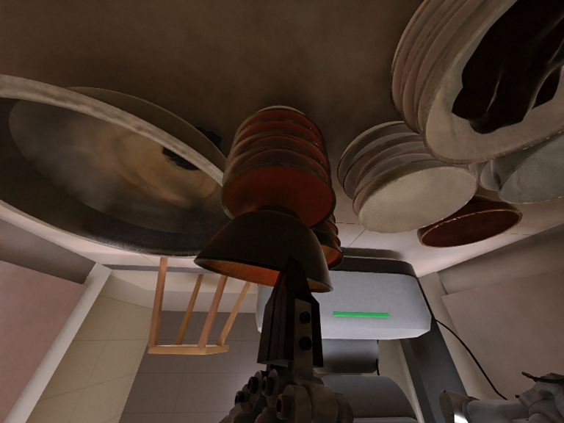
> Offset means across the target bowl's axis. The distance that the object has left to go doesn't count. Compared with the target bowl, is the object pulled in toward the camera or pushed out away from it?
Pushed out
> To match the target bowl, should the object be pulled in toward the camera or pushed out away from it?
Pulled in
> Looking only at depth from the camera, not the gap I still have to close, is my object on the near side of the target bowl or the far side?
It's on the far side.
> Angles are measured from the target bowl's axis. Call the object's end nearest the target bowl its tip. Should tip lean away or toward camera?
away
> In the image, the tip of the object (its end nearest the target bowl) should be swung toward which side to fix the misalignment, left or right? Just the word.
left
